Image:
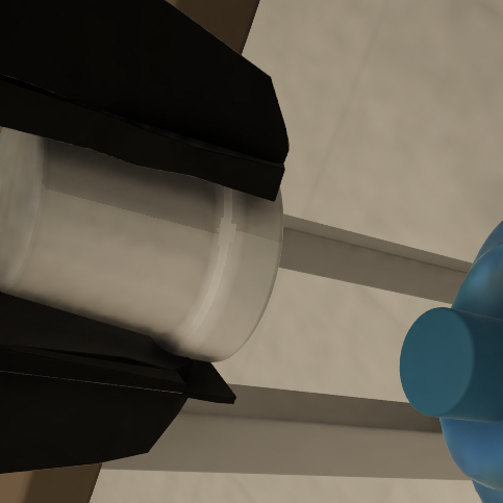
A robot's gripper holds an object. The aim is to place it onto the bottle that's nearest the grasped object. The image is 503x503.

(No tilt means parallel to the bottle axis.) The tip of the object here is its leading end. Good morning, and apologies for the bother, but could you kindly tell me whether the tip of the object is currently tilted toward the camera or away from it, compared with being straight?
Toward
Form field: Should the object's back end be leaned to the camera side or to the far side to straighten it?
The back end should be leaned 7° to the camera side.
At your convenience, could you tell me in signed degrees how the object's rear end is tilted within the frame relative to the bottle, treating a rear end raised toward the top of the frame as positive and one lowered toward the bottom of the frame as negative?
+3°
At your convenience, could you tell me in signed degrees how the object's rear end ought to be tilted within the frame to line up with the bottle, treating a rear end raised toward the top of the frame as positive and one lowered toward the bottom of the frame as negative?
-3°
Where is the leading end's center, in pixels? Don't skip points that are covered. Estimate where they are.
(231, 256)
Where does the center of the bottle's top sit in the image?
(433, 361)
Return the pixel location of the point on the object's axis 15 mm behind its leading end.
(99, 220)
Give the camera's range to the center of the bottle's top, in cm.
14.5 cm
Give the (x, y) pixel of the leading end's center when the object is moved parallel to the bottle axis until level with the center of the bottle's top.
(437, 300)
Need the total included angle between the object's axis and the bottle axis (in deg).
7
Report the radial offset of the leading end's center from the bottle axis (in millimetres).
8.5
